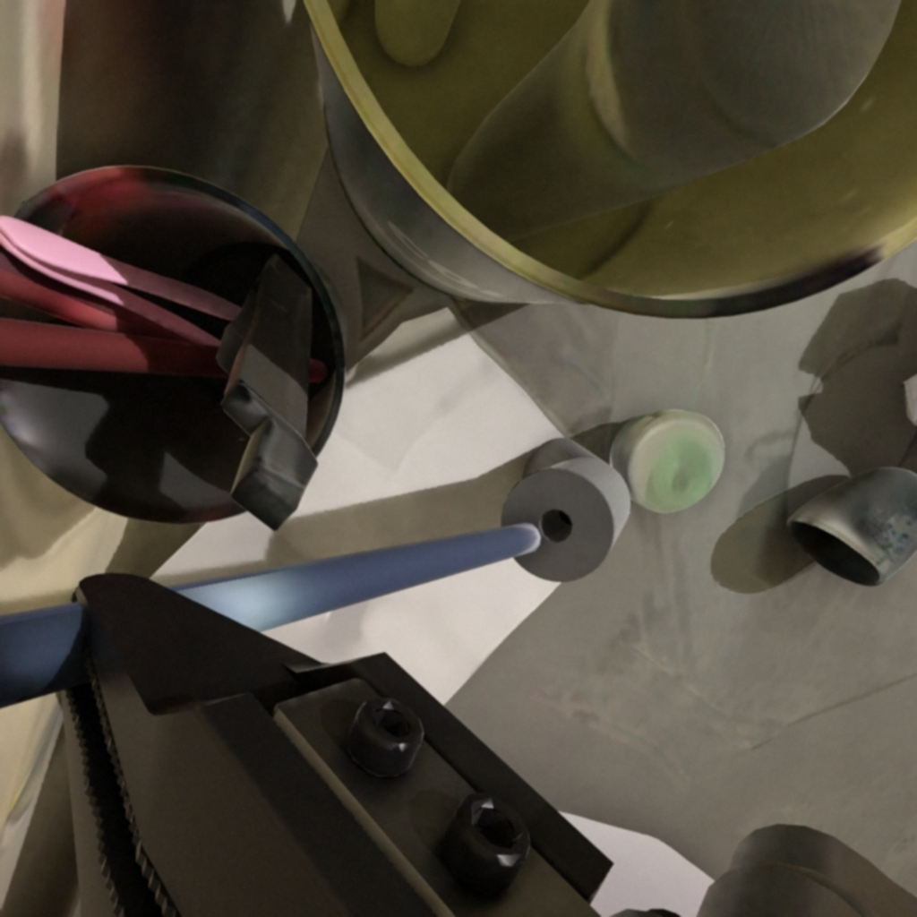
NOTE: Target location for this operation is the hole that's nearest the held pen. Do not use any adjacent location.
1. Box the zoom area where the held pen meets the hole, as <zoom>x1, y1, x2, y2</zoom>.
<zoom>490, 480, 640, 630</zoom>
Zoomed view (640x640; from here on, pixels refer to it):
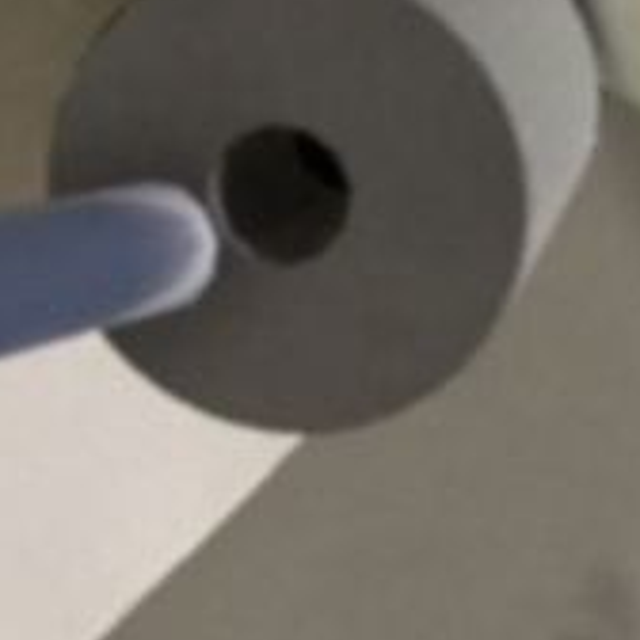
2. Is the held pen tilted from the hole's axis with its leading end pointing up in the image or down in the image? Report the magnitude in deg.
Down, 5°
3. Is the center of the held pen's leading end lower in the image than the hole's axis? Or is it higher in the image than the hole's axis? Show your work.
Leading end at (161, 245), hole at (278, 195)
Gap along the axis ≈ 1.6 mm
Pushed straight in, it lands at (167, 240)
Its miss has a component of 53.1 px down in the image
Scale that way ≈ 14.54 px/mm
Offset = 53.1 / 14.54 = 3.7 mm
Answer: Lower
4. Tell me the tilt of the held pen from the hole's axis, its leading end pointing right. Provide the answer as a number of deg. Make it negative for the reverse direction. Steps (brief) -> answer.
Leading end at (161, 245)
20 mm back along its center line: (32, 275)
If it were straight, that would be at (79, 307)
The difference has a component of 49.4 px left
At about 15.86 px/mm, that's 49.4 / 15.86 = 3.1 mm
Its back end leans asin(3.1 / 20) = 9° that way, so its leading end points right
Answer: 9
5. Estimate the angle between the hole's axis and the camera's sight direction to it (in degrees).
15°
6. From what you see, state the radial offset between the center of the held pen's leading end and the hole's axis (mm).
8.5 mm
